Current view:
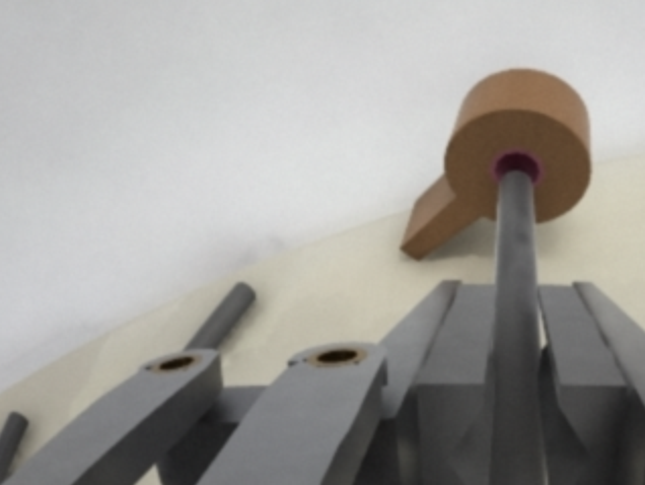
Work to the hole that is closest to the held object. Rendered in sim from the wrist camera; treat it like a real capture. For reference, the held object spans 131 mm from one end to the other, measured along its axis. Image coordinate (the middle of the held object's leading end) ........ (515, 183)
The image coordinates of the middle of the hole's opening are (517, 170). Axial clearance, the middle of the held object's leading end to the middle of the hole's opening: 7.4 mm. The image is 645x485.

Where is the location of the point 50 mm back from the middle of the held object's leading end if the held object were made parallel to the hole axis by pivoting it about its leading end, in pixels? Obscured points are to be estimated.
(501, 283)

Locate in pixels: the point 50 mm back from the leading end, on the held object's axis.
(515, 258)

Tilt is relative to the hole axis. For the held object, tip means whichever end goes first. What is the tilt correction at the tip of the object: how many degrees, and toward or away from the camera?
11° toward the camera

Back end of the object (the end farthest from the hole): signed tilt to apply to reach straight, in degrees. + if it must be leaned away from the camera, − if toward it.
11°

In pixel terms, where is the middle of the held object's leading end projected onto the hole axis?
(515, 182)

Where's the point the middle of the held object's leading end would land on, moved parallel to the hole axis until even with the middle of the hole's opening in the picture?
(517, 171)

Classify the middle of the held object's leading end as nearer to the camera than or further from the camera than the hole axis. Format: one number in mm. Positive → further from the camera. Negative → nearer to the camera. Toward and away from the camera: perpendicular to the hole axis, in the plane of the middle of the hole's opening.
0

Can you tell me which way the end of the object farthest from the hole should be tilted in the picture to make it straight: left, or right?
Left

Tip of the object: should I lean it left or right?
Right.
